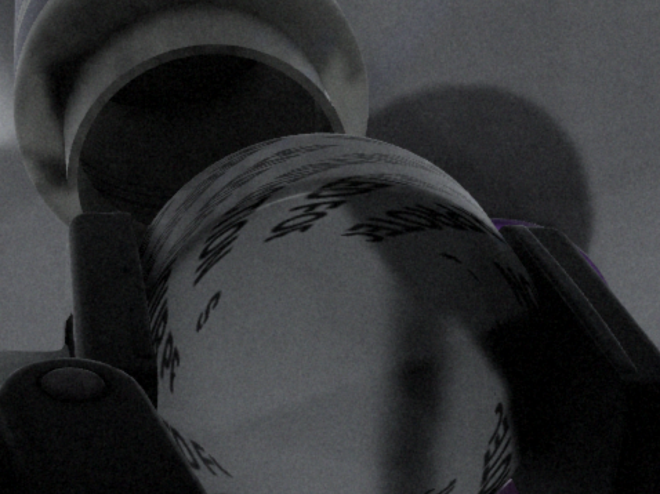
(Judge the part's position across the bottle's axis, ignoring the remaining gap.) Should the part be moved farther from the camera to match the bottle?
No
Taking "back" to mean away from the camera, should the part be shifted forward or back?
forward
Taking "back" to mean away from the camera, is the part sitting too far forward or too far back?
too far back
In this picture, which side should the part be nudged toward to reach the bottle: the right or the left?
It should be nudged toward the left.
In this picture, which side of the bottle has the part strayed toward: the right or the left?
It has strayed toward the right.
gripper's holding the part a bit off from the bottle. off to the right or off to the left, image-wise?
to the right
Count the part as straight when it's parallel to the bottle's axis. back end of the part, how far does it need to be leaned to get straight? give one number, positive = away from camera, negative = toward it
+4°
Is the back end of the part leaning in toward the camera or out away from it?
toward
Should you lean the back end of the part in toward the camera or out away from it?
away
